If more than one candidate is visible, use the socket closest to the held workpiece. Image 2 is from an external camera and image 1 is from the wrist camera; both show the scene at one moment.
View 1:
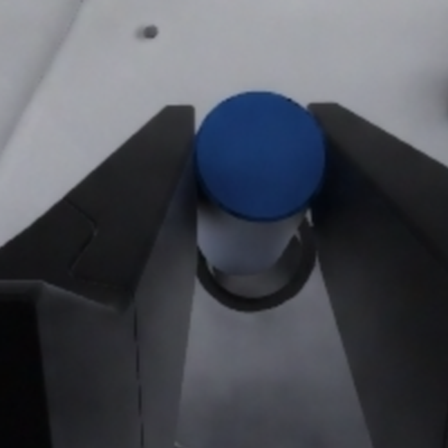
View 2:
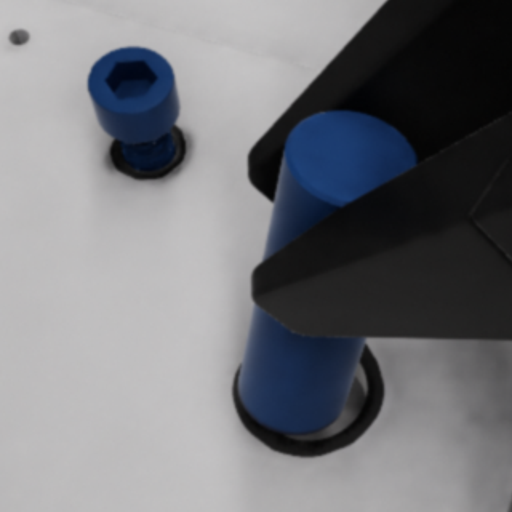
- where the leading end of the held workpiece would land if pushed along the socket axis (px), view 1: (243, 235)
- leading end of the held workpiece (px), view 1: (241, 229)
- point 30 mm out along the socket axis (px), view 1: (226, 177)
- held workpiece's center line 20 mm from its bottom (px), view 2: (314, 307)
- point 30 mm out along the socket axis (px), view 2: (303, 293)
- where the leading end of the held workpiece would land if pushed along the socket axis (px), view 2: (293, 397)

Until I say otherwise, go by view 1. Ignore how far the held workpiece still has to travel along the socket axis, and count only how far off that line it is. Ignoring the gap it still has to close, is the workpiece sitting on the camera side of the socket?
No

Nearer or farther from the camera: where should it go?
nearer
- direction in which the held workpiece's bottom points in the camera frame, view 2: [-0.25, 0.62, 0.74]
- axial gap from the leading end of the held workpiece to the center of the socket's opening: 2.7 mm
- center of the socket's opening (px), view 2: (310, 386)

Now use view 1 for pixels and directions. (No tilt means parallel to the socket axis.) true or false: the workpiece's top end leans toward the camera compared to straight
true
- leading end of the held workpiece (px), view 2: (292, 390)
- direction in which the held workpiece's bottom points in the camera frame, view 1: [0.03, 0.39, 0.92]
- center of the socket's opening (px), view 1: (253, 248)

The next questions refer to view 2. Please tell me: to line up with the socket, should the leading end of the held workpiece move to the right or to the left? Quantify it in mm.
2.6 mm right

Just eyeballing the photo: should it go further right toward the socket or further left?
It should go further right.
